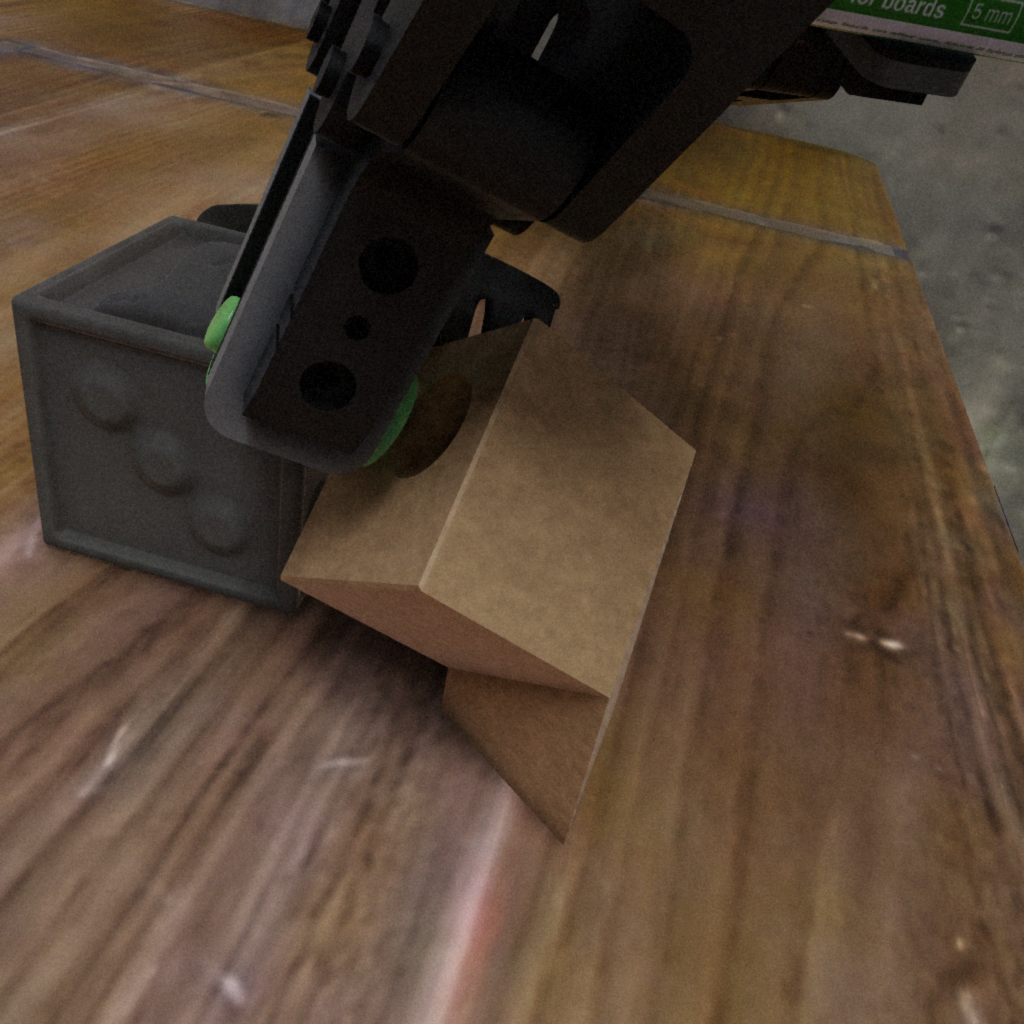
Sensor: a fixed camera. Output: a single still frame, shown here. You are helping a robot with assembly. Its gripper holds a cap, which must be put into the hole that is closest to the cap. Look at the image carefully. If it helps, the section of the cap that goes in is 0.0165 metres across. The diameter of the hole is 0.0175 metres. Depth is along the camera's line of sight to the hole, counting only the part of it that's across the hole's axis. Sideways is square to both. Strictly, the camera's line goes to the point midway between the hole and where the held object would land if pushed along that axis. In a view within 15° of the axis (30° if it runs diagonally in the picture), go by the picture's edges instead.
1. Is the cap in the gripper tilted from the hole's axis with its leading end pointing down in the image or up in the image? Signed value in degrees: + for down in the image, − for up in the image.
-3
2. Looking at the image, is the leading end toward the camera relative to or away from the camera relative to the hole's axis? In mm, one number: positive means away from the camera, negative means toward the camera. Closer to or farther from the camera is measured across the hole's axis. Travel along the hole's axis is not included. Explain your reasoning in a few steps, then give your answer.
Leading end at (386, 419), hole at (429, 424)
Gap along the axis ≈ 3.8 mm
Pushed straight in, it lands at (406, 432)
Its miss has a component of 14.9 px away from the camera
Scale that way ≈ 2.92 px/mm
Offset = 14.9 / 2.92 = 5.1 mm
=> +5.1
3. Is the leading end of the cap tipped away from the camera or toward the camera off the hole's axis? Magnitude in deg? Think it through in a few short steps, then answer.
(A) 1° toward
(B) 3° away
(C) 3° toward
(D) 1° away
Leading end at (386, 419)
20 mm back along its center line: (264, 346)
If it were straight, that would be at (270, 340)
The difference has a component of 2.1 px away from the camera
At about 2.01 px/mm, that's 2.1 / 2.01 = 1.0 mm
Its rear end leans asin(1.0 / 20) = 3° that way, so its leading end points toward the camera
=> C
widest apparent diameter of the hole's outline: 123 px
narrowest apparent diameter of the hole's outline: 52 px
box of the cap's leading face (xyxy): [355, 371, 419, 467]
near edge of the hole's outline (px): (453, 440)
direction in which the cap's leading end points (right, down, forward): [0.76, 0.44, 0.48]
